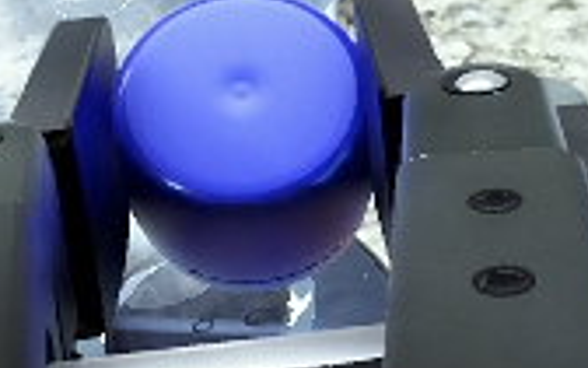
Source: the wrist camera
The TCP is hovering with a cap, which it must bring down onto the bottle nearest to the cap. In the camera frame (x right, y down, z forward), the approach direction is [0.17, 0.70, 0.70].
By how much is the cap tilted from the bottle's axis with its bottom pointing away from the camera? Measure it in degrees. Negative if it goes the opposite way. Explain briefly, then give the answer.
If it were straight, the cap would be seen about 39° from end-on
It's seen about 27° from end-on
Its upper end leans 39 - 27 = 12° toward the camera, so its bottom points away from the camera
=> 12
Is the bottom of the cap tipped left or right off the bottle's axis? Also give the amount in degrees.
left, 4 deg
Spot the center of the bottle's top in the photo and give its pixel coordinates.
(162, 228)
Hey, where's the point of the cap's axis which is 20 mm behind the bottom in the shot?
(242, 99)
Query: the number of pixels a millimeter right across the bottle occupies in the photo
8.0
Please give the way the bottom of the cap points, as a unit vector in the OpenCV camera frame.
[0.03, 0.57, 0.82]
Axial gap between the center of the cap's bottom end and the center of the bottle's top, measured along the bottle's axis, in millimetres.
5.3 mm
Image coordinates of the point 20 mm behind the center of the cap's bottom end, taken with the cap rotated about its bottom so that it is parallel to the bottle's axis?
(218, 74)
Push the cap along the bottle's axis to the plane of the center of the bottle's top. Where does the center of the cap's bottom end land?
(261, 208)
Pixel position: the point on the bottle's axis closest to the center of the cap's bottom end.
(151, 203)
